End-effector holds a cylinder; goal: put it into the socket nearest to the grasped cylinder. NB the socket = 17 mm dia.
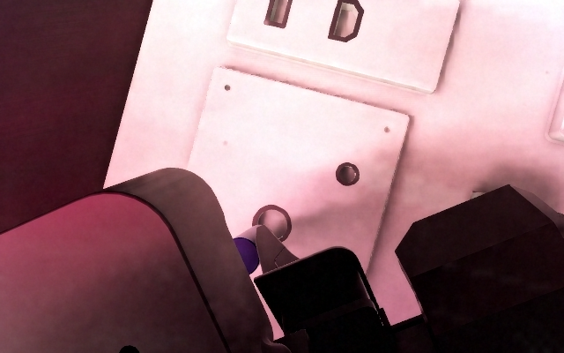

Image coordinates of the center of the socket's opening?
[271, 225]
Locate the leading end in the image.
[260, 240]
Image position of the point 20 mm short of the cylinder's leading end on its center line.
[252, 246]
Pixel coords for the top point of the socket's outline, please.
[271, 209]
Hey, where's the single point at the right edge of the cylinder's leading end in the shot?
[275, 240]
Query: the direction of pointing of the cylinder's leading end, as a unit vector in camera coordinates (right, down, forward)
[0.12, 0.00, 0.99]
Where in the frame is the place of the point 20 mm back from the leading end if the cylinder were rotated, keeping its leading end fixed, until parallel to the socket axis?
[253, 246]
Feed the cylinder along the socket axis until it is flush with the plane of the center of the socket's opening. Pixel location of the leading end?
[264, 236]
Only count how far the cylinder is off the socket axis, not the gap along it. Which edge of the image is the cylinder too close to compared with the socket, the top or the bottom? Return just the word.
bottom
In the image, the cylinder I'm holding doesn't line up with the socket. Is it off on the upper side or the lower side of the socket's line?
lower
